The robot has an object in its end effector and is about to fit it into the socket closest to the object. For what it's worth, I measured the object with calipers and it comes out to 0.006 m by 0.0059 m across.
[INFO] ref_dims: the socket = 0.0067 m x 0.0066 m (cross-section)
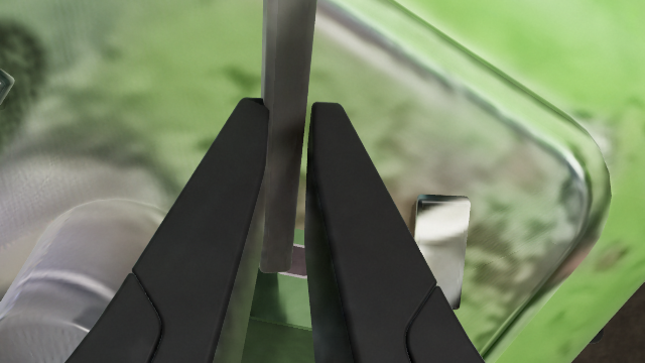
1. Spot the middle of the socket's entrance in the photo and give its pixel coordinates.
(295, 260)
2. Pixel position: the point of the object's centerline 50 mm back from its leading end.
(286, 61)
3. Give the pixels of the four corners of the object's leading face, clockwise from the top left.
(257, 249), (288, 247), (291, 273), (259, 276)
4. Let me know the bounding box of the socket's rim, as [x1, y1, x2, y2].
[276, 243, 314, 277]
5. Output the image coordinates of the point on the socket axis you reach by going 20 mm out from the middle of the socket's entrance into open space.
(308, 202)
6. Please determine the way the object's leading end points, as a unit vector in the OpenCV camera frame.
[-0.09, 0.62, 0.78]
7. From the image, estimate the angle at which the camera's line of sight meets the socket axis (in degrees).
32°
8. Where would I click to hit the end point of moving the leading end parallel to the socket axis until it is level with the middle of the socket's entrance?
(270, 283)
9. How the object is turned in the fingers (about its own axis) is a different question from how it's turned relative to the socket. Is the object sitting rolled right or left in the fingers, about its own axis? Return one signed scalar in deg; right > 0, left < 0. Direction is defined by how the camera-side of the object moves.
7
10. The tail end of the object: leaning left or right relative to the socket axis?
left
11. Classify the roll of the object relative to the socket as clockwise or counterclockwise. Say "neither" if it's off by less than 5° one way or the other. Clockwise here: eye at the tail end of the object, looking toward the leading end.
counterclockwise
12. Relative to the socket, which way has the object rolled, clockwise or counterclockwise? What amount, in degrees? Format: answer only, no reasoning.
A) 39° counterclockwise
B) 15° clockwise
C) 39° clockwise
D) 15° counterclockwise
D
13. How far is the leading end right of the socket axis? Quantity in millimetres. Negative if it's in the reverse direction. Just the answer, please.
-4.1
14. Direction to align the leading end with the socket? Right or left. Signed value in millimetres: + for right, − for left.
4.1
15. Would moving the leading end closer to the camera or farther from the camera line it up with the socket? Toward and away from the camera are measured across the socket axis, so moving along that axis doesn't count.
farther
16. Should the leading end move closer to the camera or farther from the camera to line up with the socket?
farther
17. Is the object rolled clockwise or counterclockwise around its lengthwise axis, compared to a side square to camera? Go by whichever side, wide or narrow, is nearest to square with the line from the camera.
counterclockwise
